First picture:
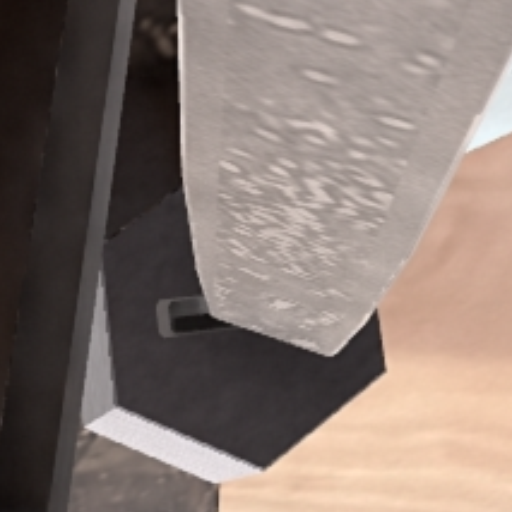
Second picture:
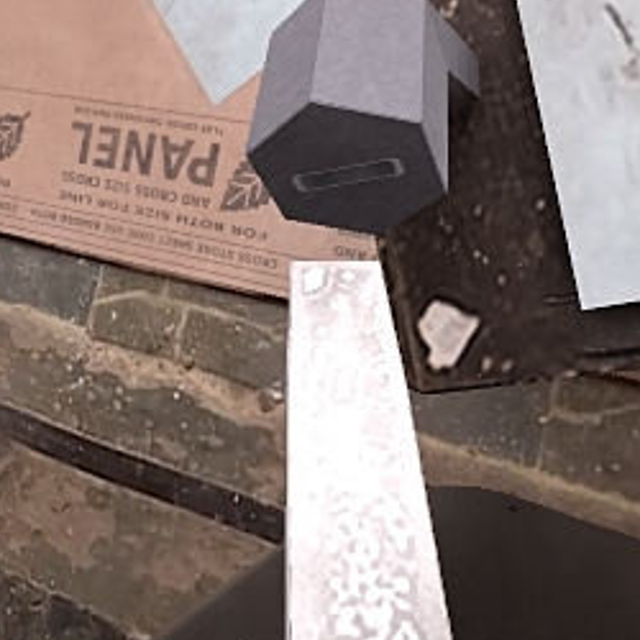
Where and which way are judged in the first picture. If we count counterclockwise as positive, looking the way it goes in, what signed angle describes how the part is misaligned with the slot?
-27.0°
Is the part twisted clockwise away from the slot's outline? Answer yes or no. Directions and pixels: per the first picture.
Yes
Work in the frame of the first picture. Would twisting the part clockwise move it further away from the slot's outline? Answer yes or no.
Yes
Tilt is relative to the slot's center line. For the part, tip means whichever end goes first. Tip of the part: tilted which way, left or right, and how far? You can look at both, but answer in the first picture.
8.9° to the right
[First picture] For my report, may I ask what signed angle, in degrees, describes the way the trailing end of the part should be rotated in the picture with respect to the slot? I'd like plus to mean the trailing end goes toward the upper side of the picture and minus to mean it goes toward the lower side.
-3.8°
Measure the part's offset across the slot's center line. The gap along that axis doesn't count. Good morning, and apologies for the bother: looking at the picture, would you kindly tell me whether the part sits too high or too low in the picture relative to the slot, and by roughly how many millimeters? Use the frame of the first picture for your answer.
Too low, by 6 mm
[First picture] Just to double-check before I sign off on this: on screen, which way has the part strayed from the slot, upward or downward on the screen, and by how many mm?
Downward, 6 mm
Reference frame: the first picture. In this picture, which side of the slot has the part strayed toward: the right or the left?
It has strayed toward the left.
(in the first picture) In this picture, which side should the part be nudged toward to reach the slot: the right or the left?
It should be nudged toward the right.
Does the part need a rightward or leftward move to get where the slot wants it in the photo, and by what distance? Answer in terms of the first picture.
Rightward, 1 mm
